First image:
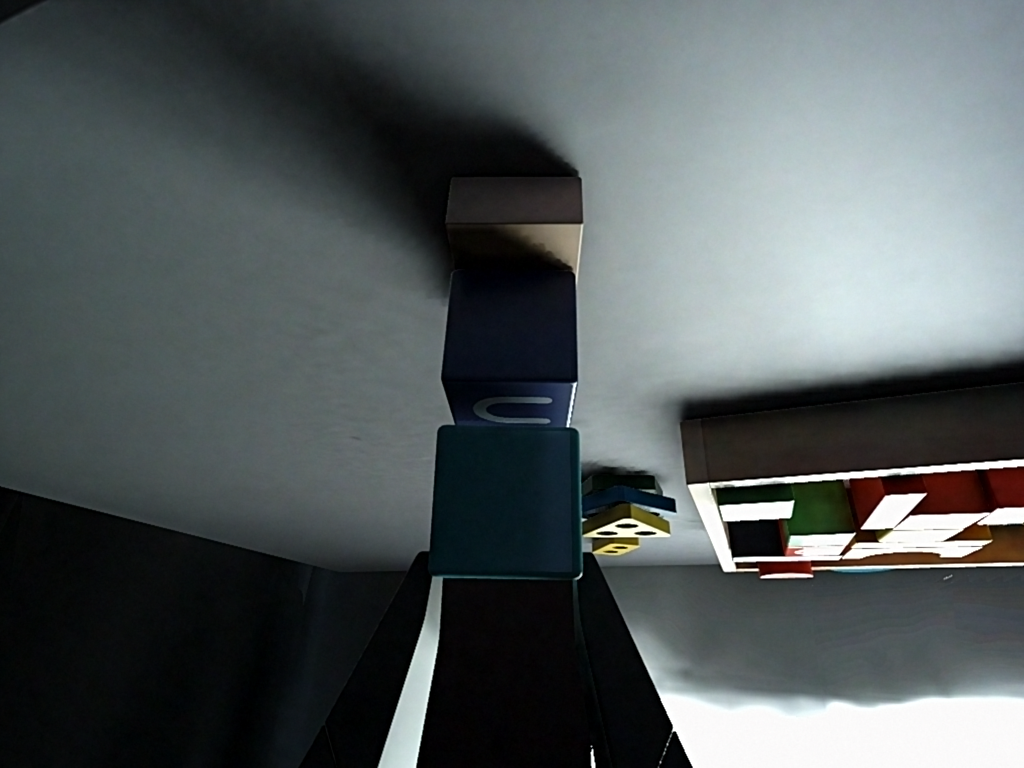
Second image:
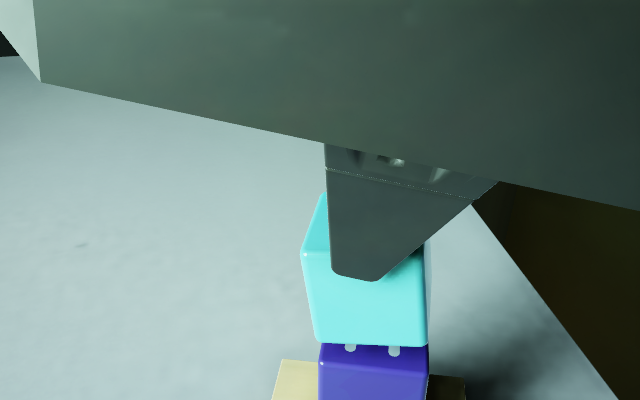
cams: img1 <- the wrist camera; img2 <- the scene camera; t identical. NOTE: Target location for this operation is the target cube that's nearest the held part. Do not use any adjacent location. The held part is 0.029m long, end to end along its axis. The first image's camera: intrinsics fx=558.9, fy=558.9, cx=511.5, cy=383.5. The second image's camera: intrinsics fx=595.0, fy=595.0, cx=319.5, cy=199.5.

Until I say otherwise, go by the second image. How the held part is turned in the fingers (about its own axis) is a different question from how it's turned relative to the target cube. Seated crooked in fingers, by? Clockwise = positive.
+3°
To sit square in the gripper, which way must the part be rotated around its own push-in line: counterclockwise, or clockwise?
It must be rotated counterclockwise, by 3 degrees.
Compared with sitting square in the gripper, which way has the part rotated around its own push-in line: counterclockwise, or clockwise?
It has rotated clockwise, by 3 degrees.
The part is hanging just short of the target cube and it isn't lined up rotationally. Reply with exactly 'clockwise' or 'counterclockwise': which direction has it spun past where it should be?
clockwise
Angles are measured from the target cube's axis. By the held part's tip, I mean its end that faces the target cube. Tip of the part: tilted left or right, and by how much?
Right by 8°
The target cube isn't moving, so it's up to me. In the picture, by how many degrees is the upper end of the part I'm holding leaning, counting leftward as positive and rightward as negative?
8°
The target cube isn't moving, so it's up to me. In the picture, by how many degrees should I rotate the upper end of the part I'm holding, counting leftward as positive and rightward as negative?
-8°
